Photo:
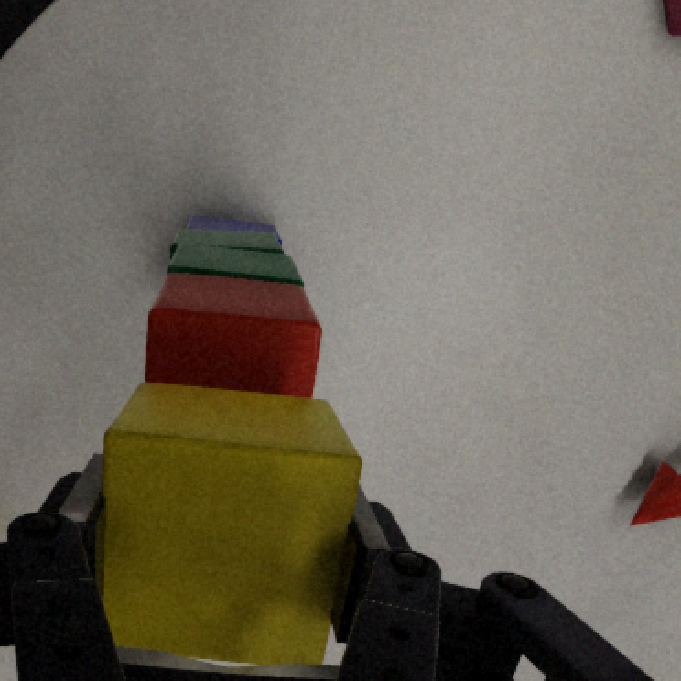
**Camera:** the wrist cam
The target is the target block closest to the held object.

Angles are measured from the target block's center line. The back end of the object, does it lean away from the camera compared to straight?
No
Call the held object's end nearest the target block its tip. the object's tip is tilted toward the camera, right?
no
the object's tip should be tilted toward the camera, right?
yes
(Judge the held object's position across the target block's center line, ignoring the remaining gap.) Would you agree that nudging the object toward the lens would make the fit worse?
No
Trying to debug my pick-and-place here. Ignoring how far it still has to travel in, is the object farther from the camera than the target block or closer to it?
Farther
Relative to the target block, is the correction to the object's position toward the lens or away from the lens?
Toward the lens
